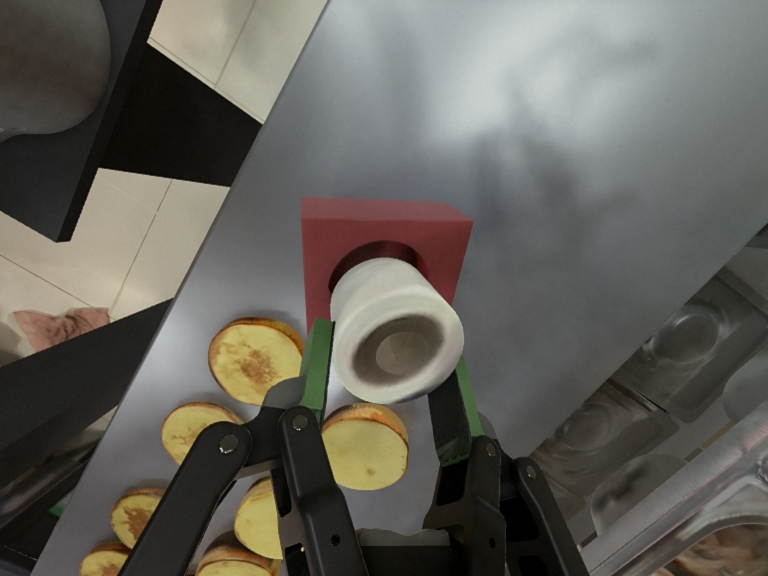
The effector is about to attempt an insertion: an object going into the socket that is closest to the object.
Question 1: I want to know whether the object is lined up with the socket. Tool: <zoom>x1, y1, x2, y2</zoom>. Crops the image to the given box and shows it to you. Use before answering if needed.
<zoom>260, 160, 500, 400</zoom>
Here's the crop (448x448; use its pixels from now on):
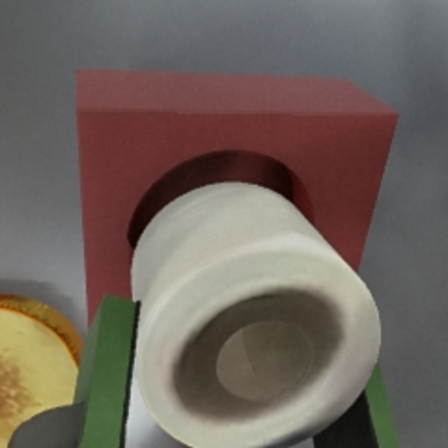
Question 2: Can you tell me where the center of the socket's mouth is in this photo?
[224, 240]
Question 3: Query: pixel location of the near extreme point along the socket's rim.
[189, 158]
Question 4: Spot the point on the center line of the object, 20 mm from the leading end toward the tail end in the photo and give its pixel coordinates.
[239, 303]
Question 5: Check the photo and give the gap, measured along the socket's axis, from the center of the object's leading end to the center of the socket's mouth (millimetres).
9
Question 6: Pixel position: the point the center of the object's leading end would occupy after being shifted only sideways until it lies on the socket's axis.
[230, 255]
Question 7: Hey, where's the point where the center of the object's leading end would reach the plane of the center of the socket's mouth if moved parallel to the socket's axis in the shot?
[219, 256]
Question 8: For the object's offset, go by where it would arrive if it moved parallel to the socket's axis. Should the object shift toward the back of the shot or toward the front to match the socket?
Toward the front
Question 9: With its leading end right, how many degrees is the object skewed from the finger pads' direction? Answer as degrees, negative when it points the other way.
0
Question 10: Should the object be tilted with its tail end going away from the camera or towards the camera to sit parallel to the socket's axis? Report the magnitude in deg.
9 deg away
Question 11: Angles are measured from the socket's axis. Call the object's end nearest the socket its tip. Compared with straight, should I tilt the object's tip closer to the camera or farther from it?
Closer to the camera.
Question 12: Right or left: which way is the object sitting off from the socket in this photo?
left
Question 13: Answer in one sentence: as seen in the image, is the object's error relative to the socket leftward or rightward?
Its error is leftward.
